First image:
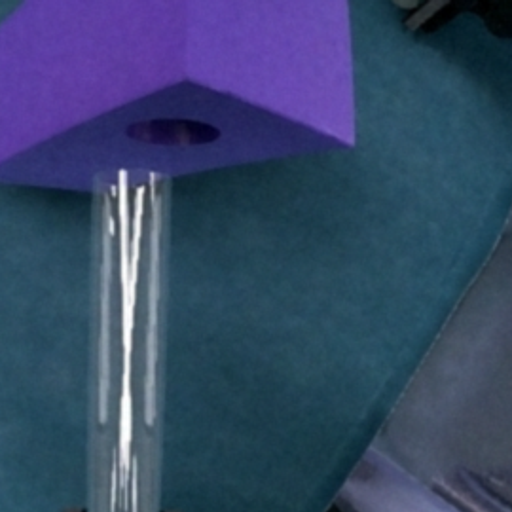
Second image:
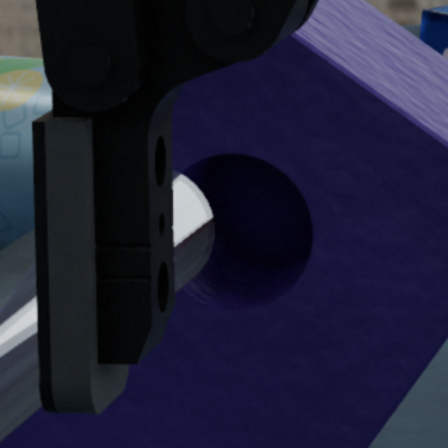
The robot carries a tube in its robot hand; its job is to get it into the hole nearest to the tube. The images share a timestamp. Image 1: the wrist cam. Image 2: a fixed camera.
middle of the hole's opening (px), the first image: [172, 133]
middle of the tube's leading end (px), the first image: [132, 177]
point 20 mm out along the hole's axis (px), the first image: [171, 205]
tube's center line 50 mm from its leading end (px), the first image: [126, 371]
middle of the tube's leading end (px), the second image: [152, 228]
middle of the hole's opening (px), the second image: [234, 232]
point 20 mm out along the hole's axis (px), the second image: [209, 257]
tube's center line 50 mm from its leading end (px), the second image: [76, 285]
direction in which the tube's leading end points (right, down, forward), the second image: [0.20, -0.13, 0.97]
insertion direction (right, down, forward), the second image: [0.19, -0.16, 0.97]
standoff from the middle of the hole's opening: 13.4 mm
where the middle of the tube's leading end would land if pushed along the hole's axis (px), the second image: [170, 212]
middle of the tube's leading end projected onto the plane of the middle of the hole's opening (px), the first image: [133, 128]
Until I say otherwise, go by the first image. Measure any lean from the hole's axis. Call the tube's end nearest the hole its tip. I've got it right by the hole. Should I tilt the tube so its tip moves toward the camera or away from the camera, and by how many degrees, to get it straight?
Tip toward the camera, 2°
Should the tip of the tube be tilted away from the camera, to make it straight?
No
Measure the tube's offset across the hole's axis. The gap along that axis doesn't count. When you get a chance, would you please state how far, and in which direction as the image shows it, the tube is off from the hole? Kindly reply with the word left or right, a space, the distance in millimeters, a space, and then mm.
left 10.0 mm
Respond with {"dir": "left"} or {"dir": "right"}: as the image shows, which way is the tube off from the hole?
{"dir": "left"}
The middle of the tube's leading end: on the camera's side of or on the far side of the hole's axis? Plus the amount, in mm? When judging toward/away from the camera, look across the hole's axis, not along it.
camera's side, 3.5 mm
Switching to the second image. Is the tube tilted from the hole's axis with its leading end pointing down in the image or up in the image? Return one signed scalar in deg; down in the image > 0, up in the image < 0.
2
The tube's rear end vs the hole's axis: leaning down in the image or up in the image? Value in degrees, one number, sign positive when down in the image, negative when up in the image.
-2
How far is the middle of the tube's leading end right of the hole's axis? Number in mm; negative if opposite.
-10.2
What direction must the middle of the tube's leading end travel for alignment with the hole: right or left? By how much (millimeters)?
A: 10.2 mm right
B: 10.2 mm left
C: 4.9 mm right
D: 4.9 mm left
A
